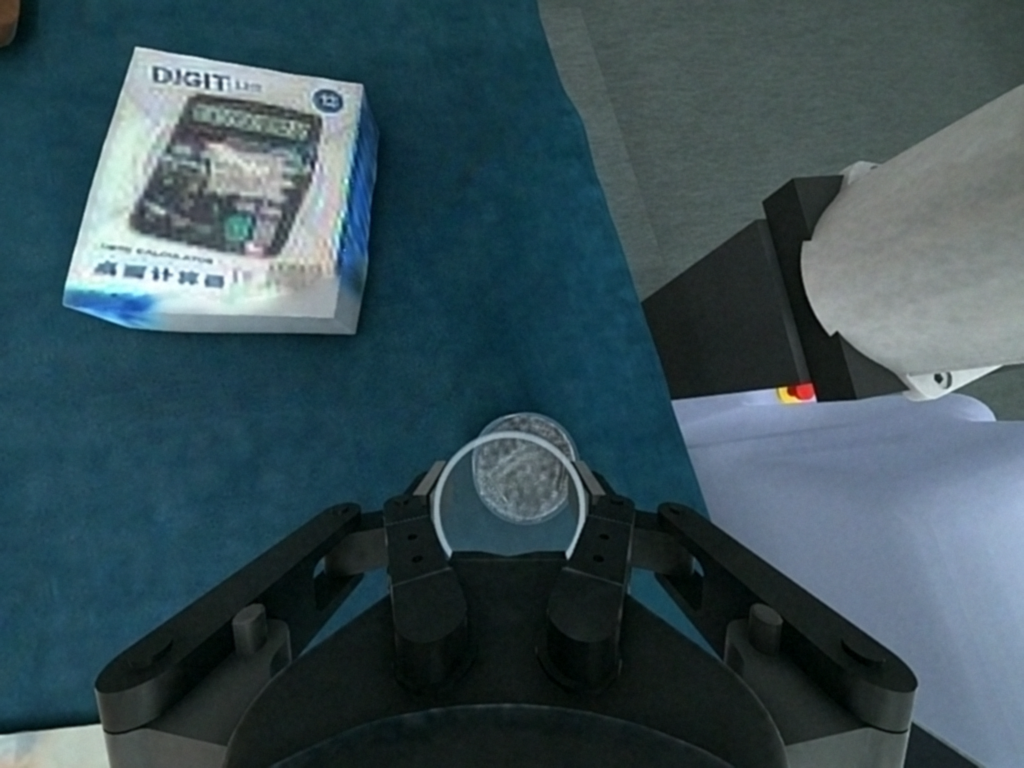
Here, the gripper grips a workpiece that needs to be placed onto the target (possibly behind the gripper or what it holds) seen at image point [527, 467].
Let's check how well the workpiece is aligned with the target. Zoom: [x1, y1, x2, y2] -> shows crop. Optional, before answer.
[320, 310, 650, 640]
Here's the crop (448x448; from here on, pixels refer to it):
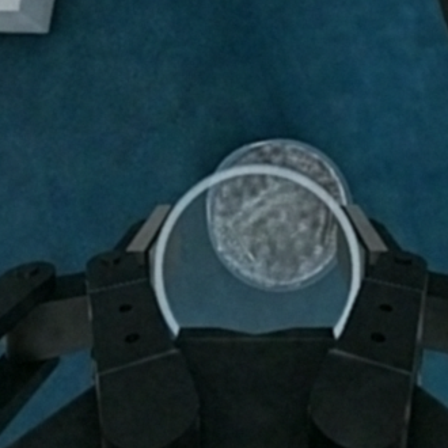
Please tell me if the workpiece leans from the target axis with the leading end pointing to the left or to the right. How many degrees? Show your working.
Leading end at [257, 261]
10 mm back along its center line: [257, 273]
If it were straight, that would be at [261, 270]
The difference has a component of 4.7 px to the left
At about 3.56 px/mm, that's 4.7 / 3.56 = 1.3 mm
Its tail end leans asin(1.3 / 10) = 7° that way, so its leading end points to the right
Final answer: Right, 7°
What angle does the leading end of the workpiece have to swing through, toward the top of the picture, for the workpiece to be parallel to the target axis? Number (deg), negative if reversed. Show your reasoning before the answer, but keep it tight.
Leading end at [257, 261]
10 mm back along its center line: [257, 273]
If it were straight, that would be at [261, 270]
The difference has a component of 2.6 px toward the bottom of the picture
At about 3.75 px/mm, that's 2.6 / 3.75 = 0.7 mm
Its tail end leans asin(0.7 / 10) = 4° that way, so its leading end points toward the top of the picture
Final answer: -4
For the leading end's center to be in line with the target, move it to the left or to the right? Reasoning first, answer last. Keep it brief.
Leading end at [257, 261], target at [282, 213]
Gap along the axis ≈ 33.0 mm
Pushed straight on, it lands at [246, 239]
Its miss has a component of 35.4 px to the left
Scale that way ≈ 2.58 px/mm
Offset = 35.4 / 2.58 = 13.7 mm
Final answer: Right
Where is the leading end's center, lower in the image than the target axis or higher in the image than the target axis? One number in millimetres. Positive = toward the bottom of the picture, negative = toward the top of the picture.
9.3
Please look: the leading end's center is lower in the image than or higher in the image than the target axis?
Lower
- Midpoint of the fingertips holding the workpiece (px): [258, 233]
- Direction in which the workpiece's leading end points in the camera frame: [0.00, 0.06, 1.00]
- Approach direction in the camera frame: [-0.13, 0.13, 0.98]
